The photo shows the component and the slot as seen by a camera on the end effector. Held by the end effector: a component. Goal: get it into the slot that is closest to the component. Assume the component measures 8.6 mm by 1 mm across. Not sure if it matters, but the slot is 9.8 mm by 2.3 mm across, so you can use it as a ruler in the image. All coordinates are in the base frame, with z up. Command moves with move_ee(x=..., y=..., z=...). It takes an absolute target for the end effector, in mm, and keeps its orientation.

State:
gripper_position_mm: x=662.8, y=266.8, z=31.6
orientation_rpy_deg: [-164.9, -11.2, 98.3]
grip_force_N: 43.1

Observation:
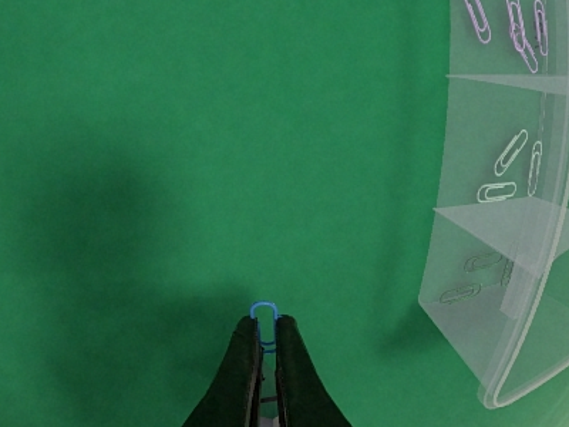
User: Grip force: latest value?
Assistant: 43.1 N
